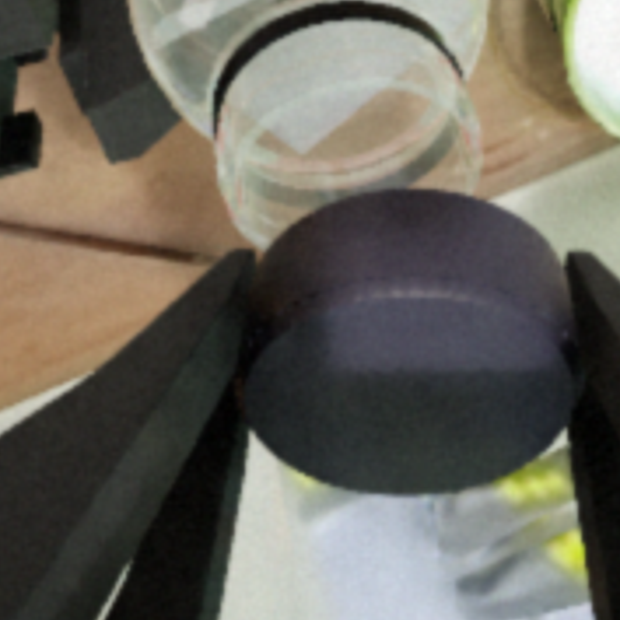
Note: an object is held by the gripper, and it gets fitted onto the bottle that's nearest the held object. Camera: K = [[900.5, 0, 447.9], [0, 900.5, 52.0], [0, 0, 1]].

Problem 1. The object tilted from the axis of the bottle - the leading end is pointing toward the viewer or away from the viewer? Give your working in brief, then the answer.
Leading end at [410, 304]
10 mm back along its center line: [410, 375]
If it were straight, that would be at [428, 375]
The difference has a component of 3.6 px toward the viewer
At about 4.98 px/mm, that's 3.6 / 4.98 = 0.7 mm
Its back end leans asin(0.7 / 10) = 4° that way, so its leading end points away from the viewer
Answer: away

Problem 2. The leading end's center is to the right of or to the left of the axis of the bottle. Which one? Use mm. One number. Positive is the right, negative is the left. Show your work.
Leading end at [410, 304], bottle at [357, 180]
Gap along the axis ≈ 22.6 mm
Pushed straight on, it lands at [378, 175]
Its miss has a component of 21.4 px to the right
Scale that way ≈ 7.13 px/mm
Offset = 21.4 / 7.13 = 3.0 mm
Answer: 3.0

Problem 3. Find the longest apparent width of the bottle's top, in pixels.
261

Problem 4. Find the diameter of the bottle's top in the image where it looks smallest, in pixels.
182

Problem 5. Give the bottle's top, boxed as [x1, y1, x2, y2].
[225, 78, 483, 267]

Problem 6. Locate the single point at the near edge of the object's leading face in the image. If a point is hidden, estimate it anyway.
[387, 188]

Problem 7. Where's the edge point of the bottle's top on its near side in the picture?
[333, 82]

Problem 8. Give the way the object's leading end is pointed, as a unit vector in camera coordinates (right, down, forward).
[-0.03, -0.57, 0.82]

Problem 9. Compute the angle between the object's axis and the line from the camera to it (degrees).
50

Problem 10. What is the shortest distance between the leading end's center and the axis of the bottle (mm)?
3.0

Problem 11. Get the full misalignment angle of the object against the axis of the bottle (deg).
12
